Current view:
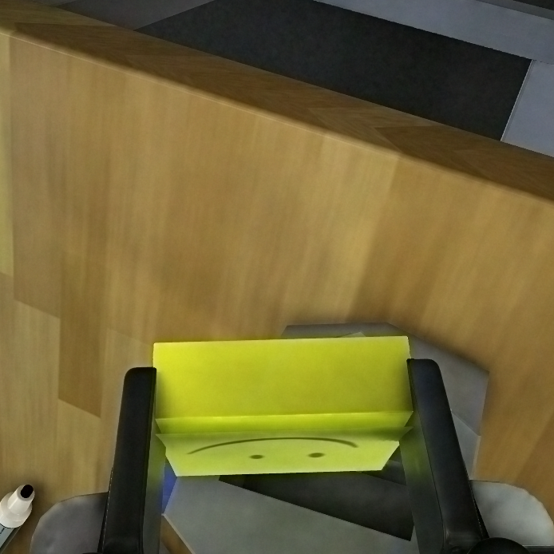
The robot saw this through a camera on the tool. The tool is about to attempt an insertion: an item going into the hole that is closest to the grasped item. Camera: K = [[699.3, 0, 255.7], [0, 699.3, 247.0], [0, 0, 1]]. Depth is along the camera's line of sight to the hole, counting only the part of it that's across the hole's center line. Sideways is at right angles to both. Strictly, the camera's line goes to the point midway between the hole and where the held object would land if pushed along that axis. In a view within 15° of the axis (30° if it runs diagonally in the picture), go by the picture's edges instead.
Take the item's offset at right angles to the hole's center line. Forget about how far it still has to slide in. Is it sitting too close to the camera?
No
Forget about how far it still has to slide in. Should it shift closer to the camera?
Yes
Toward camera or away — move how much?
7.7 mm toward the camera.
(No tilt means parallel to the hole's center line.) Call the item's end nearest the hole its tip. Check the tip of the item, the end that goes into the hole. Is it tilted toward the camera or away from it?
Away from it
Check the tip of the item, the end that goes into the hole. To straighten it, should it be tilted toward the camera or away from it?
Toward the camera
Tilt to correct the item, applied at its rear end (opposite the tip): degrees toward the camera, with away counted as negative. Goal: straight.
-6.5°
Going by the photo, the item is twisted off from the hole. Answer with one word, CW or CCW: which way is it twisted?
CCW
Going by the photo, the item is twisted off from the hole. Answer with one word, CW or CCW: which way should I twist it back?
CW
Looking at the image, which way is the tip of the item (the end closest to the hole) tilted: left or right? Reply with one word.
left
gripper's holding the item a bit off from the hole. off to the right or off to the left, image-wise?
to the left
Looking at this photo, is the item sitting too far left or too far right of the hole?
It's sitting too far left.
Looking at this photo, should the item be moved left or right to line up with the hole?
It should be moved right.
